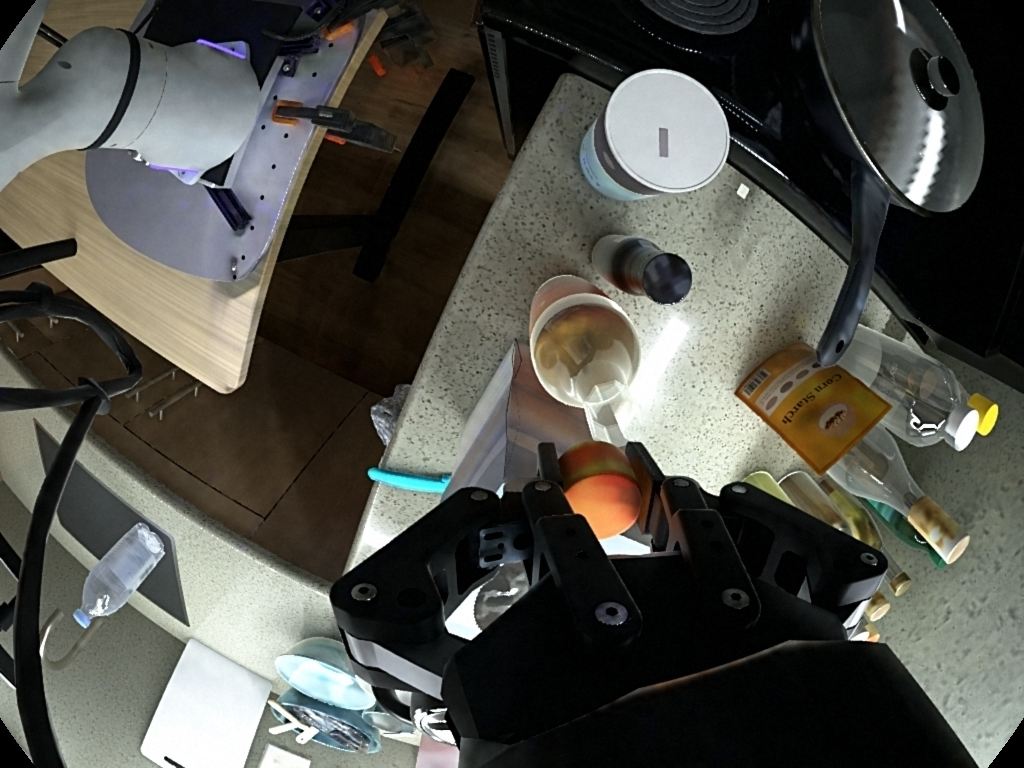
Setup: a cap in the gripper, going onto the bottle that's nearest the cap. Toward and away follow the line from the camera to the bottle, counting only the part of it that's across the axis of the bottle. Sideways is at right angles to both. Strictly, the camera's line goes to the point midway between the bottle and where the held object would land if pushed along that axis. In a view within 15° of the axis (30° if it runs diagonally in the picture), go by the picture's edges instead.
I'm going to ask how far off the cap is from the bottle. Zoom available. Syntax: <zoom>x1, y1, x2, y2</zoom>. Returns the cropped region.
<zoom>480, 320, 690, 530</zoom>
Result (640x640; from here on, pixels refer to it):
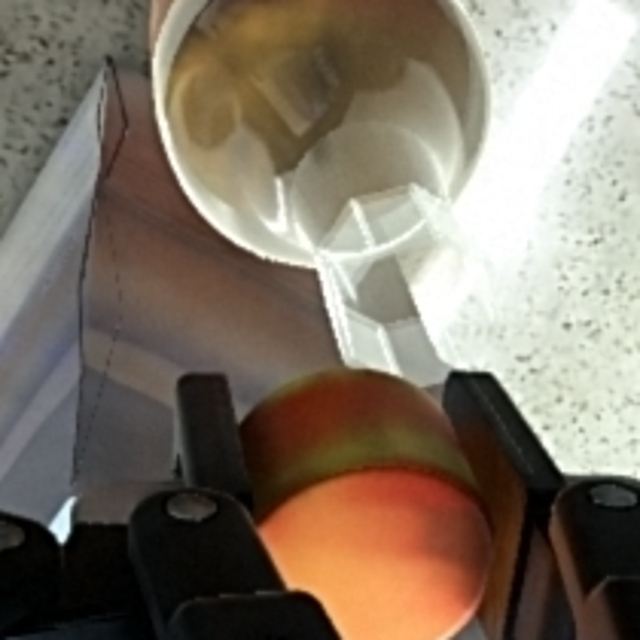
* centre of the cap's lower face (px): [339, 466]
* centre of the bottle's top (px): [419, 314]
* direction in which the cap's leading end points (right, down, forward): [0.02, -0.38, 0.92]

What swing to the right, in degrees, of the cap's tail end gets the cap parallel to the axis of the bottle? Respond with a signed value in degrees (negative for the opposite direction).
0
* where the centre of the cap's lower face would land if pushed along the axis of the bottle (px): [318, 378]

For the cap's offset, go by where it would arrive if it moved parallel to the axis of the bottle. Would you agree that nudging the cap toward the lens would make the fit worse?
No

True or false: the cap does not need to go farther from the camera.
True
